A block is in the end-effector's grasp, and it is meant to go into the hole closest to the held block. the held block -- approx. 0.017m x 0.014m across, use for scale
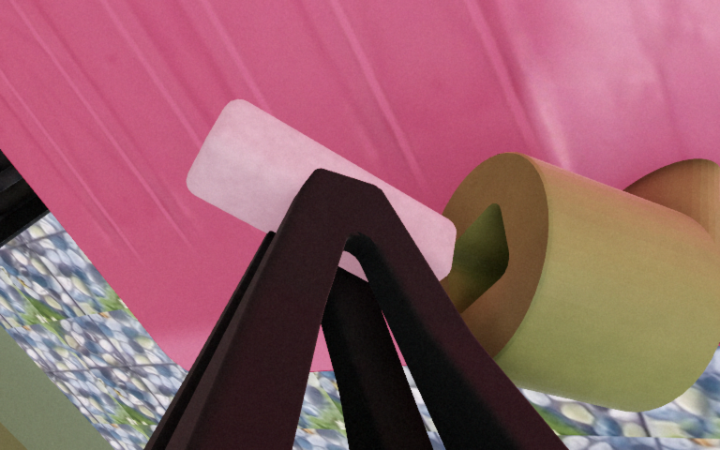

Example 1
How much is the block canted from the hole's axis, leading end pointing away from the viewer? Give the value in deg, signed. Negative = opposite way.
-3

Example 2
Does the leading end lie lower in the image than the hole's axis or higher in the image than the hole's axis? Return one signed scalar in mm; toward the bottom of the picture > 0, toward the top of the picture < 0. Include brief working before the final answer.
Leading end at (434, 268), hole at (475, 259)
Gap along the axis ≈ 12.1 mm
Pushed straight in, it lands at (486, 282)
Its miss has a component of 19.5 px toward the bottom of the picture
Scale that way ≈ 4.75 px/mm
Offset = 19.5 / 4.75 = 4.1 mm
Answer: +4.1

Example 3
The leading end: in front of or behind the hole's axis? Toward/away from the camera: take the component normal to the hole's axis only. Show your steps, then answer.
Leading end at (434, 268), hole at (475, 259)
Gap along the axis ≈ 12.1 mm
Pushed straight in, it lands at (486, 282)
Its miss has a component of 16.8 px toward the viewer
Scale that way ≈ 2.45 px/mm
Offset = 16.8 / 2.45 = 6.9 mm
Answer: In front

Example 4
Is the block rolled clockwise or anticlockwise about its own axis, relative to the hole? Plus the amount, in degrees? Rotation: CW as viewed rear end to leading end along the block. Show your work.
Across its leading end, its midline runs from (429, 294) to (438, 243)
Matched to the hole, that would run from (431, 293) to (437, 244)
So it's rolled about 4° clockwise
Answer: Clockwise, 4°

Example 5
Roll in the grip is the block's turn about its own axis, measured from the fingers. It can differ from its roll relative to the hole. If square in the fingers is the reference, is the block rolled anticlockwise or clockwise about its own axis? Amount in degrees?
Clockwise, 2°

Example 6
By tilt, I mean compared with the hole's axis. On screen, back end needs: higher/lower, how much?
Lower, 12°

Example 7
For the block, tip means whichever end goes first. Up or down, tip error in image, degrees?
Down 12°
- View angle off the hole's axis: 60°
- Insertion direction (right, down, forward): [0.91, 0.27, 0.32]
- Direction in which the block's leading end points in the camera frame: [0.84, 0.47, 0.25]
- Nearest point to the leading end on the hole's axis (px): (426, 244)
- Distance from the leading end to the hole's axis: 8.0 mm
